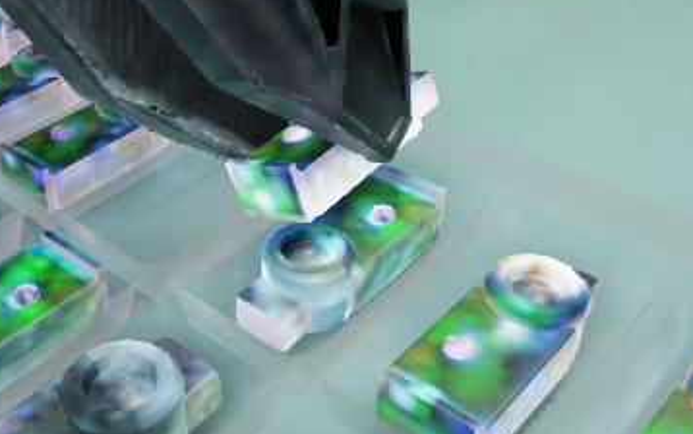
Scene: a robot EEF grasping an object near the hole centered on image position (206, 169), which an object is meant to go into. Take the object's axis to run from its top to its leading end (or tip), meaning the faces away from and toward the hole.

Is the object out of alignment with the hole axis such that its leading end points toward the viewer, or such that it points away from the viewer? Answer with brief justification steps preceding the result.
If it were straight, the object would be seen about 57° from end-on
It's seen about 67° from end-on
Its top leans 67 - 57 = 10° away from the viewer, so its leading end points toward the viewer
Final answer: toward

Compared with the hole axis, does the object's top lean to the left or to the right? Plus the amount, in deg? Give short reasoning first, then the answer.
Leading end at (353, 157)
10 mm back along its center line: (331, 92)
If it were straight, that would be at (356, 93)
The difference has a component of 23.8 px to the left
At about 7.63 px/mm, that's 23.8 / 7.63 = 3.1 mm
Its top leans asin(3.1 / 10) = 18° that way, so its leading end points to the right
Final answer: 18° left

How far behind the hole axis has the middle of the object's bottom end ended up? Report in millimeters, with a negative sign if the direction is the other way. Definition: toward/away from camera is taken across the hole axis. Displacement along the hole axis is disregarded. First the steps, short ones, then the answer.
Leading end at (353, 157), hole at (206, 169)
Gap along the axis ≈ 4.7 mm
Pushed straight in, it lands at (352, 185)
Its miss has a component of 17.9 px toward the viewer
Scale that way ≈ 3.95 px/mm
Offset = 17.9 / 3.95 = 4.5 mm
Final answer: -4.5
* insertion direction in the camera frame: [0.05, 0.82, 0.56]
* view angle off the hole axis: 56°
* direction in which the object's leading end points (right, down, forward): [0.35, 0.87, 0.36]
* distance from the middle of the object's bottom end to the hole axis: 21.2 mm
